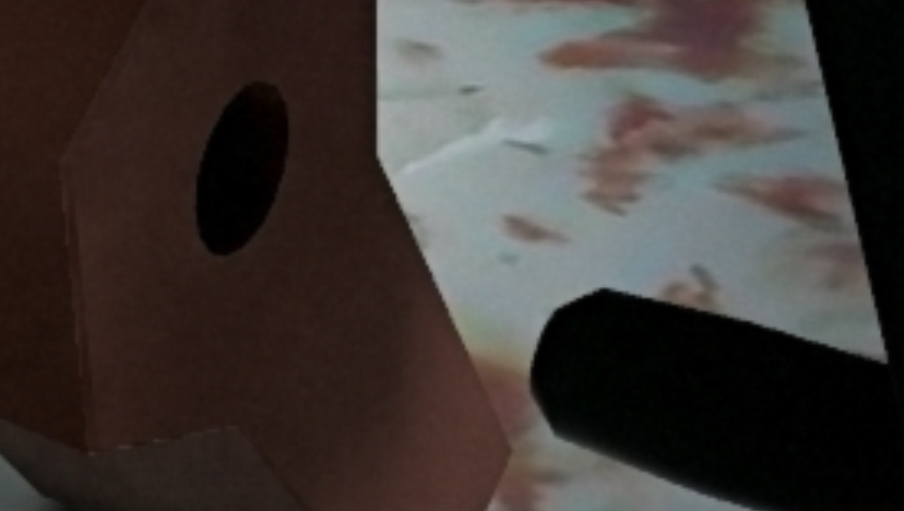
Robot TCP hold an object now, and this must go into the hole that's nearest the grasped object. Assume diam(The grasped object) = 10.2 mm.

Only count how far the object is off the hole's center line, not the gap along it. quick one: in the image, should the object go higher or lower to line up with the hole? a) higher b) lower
a
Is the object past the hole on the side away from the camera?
No
